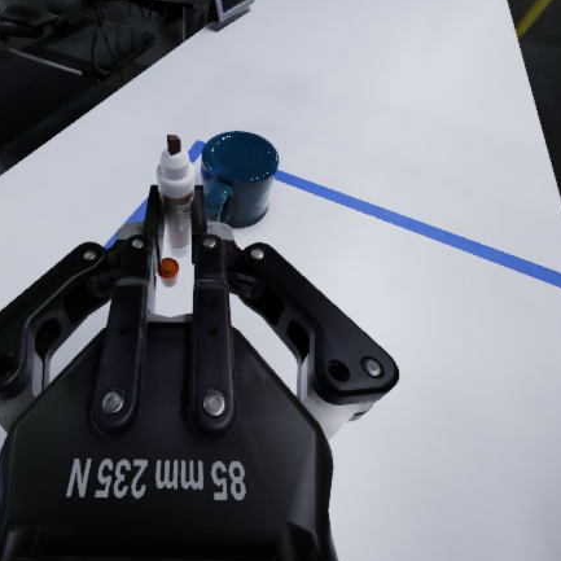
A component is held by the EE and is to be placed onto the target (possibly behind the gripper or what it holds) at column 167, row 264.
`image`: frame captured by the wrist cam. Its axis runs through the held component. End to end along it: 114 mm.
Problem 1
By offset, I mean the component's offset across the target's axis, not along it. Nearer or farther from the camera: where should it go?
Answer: farther

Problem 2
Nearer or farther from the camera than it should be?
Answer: nearer

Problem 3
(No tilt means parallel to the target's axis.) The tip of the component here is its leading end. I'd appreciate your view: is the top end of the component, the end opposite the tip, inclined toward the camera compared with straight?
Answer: Yes

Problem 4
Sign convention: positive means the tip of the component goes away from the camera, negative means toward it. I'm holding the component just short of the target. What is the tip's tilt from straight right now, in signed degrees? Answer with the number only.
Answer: 10

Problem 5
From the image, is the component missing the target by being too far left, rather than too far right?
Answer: No

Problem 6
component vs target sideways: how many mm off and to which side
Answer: 11 mm, right
